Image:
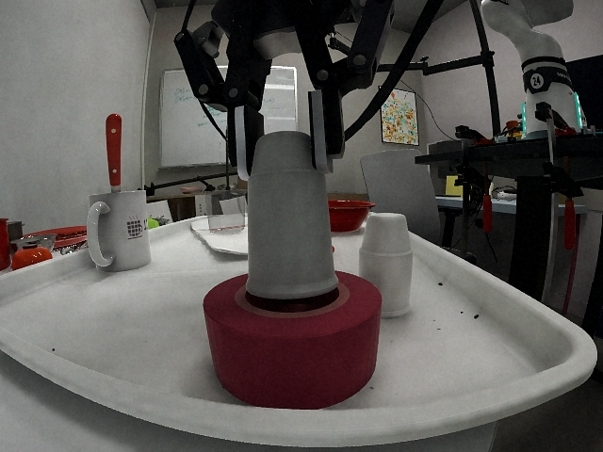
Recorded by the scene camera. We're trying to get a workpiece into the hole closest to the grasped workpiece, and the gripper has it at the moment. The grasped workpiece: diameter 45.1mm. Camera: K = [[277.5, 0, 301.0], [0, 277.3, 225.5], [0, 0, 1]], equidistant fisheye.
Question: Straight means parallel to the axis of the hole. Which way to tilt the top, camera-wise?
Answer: Toward the camera.
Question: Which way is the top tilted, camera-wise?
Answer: Away from the camera.
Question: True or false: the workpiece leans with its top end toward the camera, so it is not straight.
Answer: False
